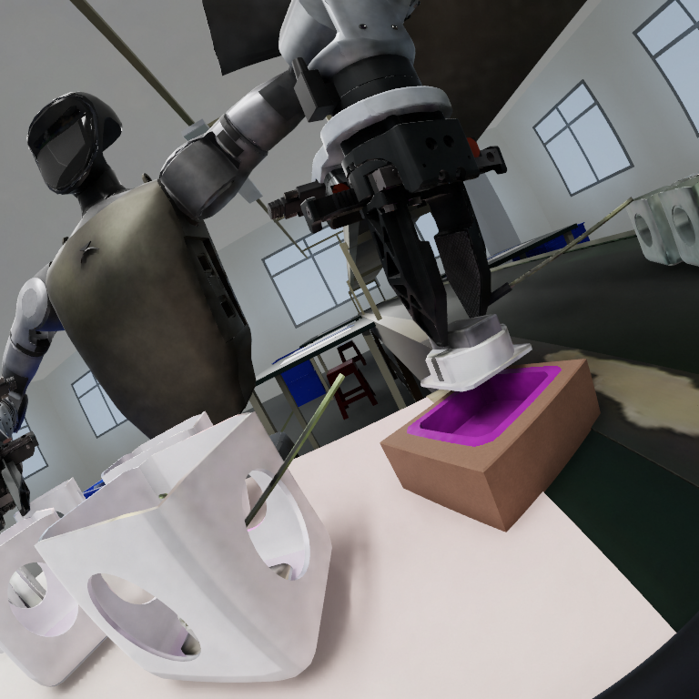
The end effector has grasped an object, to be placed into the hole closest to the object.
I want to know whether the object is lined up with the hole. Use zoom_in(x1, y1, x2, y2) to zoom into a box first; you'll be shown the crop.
zoom_in(390, 300, 620, 530)
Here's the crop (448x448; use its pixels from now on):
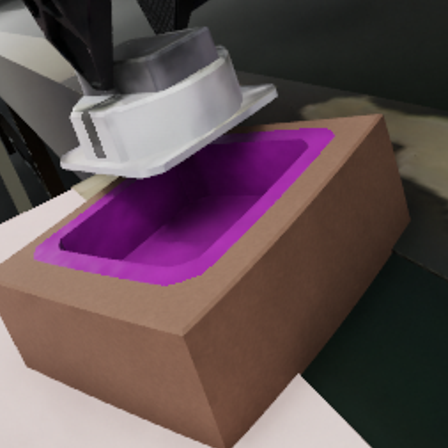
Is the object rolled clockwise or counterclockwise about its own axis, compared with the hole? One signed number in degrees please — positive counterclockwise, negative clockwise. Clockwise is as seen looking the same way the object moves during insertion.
-6
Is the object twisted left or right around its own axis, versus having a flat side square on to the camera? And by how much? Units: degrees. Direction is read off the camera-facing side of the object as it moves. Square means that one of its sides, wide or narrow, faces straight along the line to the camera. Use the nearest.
35 degrees right
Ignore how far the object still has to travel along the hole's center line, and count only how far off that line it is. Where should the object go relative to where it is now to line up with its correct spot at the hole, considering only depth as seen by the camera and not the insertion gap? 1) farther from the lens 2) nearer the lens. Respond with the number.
2
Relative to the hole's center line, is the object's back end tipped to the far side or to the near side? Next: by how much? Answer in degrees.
1 degree to the far side
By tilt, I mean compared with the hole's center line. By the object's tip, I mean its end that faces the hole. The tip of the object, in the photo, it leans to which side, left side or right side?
left
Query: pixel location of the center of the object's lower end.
(169, 135)
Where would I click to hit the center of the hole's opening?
(182, 196)
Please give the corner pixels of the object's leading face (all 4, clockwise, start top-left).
(54, 172), (180, 99), (289, 94), (154, 186)
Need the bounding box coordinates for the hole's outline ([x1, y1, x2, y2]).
[47, 137, 318, 271]
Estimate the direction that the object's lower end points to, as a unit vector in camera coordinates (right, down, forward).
[0.40, 0.91, 0.10]
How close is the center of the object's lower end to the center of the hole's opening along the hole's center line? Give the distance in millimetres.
6 mm
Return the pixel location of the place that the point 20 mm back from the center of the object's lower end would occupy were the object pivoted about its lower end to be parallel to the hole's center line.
(141, 69)
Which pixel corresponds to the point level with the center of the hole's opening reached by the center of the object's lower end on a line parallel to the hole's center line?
(178, 155)
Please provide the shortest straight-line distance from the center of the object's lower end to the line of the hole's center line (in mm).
29
